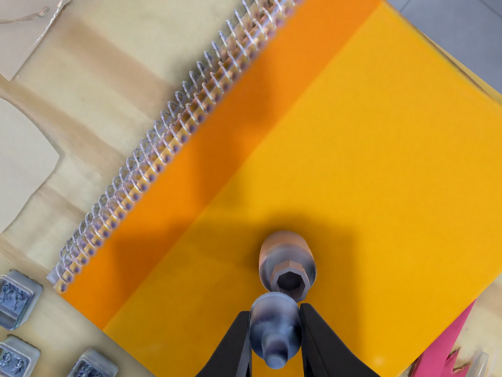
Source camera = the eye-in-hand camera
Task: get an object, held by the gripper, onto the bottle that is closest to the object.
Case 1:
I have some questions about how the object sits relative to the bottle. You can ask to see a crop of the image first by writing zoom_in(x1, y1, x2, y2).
zoom_in(180, 207, 350, 377)
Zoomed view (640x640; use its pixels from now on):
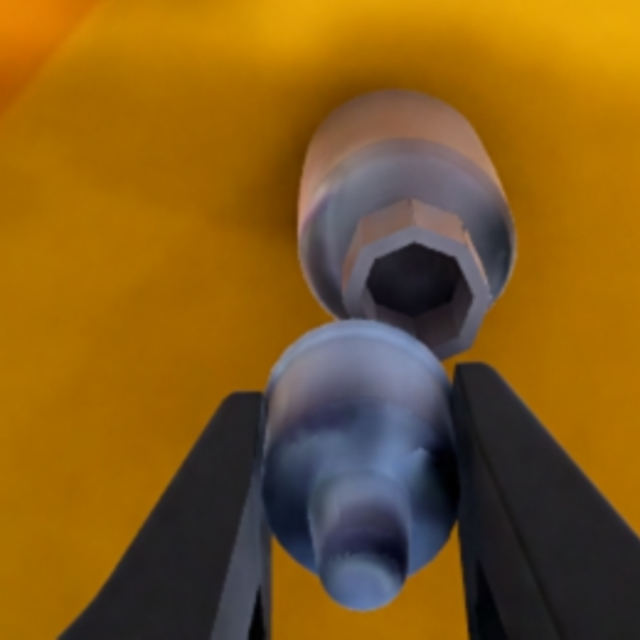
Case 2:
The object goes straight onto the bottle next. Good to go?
No. Swing the object's back end 4.6° toward the viewer, pivoting on its leading end. Move the object 5.6 mm to the right and 8.9 mm toward the viewer. Then push it straight on.
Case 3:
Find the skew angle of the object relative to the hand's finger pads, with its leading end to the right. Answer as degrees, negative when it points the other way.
+1.2
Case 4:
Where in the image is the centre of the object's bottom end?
x=360, y=409
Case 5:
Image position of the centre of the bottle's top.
x=416, y=297
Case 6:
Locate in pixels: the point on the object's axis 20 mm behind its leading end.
x=364, y=561
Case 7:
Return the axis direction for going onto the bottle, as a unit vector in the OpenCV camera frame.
[0.06, -0.08, 1.00]
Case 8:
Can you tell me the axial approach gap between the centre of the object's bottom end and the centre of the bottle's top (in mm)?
1.7 mm
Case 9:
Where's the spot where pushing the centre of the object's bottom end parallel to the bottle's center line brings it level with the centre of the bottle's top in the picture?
x=360, y=400
